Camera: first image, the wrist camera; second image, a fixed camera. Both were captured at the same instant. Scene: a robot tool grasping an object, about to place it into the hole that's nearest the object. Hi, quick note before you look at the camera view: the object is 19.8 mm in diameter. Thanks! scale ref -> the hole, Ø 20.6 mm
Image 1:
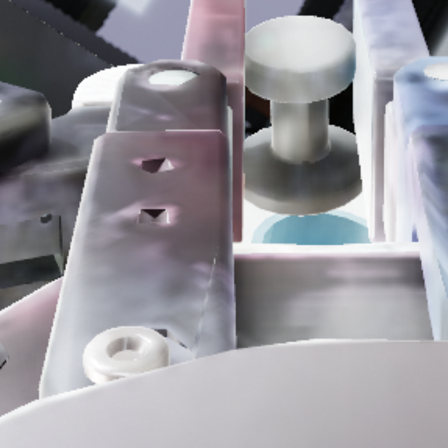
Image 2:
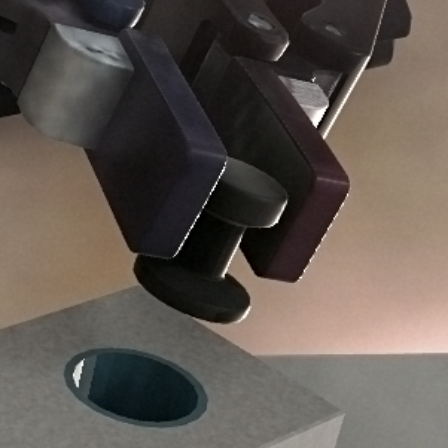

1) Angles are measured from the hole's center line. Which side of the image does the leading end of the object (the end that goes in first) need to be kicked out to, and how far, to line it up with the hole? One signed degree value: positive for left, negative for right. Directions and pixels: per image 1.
11°

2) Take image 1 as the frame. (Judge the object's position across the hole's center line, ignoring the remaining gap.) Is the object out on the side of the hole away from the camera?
No

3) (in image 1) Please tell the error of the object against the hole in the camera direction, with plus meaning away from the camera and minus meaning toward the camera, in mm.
-5 mm

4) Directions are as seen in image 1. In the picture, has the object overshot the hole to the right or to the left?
It has overshot to the left.

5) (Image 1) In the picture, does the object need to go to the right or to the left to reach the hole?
It needs to go to the right.

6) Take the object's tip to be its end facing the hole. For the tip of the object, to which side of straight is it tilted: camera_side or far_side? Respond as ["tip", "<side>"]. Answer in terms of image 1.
["tip", "far_side"]

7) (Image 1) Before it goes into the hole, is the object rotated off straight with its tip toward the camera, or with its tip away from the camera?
It's rotated with its tip away from the camera.
